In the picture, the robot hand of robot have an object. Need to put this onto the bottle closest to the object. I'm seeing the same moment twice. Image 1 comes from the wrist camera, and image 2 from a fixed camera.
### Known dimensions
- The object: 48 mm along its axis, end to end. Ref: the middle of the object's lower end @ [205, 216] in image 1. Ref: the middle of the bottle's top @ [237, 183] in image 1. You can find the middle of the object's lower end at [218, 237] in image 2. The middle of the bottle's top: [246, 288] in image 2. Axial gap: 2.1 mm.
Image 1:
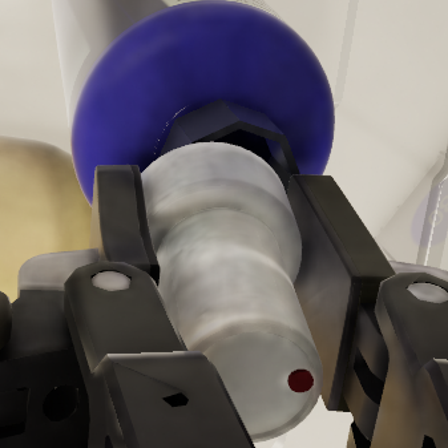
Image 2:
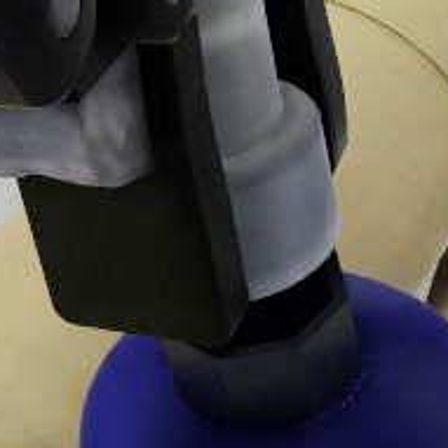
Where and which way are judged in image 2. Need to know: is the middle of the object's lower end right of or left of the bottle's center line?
left

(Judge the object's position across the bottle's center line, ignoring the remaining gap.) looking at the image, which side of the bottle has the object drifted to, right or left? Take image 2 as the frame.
left

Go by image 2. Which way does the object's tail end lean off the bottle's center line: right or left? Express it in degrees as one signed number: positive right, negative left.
1

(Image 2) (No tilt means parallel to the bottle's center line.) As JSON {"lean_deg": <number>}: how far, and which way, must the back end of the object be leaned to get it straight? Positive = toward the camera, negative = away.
{"lean_deg": 6}

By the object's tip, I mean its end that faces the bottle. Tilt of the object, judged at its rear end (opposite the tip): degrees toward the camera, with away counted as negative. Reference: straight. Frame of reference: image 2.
-6°

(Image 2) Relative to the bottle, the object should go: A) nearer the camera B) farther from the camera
A

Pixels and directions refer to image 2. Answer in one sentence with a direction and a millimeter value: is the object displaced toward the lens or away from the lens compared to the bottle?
It is displaced 8 mm away from the lens.
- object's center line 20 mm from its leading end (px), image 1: [225, 276]
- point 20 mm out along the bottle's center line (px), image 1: [275, 234]
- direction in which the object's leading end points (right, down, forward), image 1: [-0.01, -0.39, 0.92]
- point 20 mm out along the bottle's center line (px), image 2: [215, 156]
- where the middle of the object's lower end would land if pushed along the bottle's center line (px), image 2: [221, 250]
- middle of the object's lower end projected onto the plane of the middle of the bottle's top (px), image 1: [201, 211]

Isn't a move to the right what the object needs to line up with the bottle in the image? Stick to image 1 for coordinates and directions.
Yes

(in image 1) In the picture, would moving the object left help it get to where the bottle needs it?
No

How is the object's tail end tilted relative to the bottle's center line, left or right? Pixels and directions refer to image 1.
left

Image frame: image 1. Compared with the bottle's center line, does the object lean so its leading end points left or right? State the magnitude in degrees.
6° right

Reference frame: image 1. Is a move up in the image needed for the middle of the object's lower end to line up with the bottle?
yes

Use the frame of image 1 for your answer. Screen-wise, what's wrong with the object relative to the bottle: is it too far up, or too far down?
It's too far down on the screen.
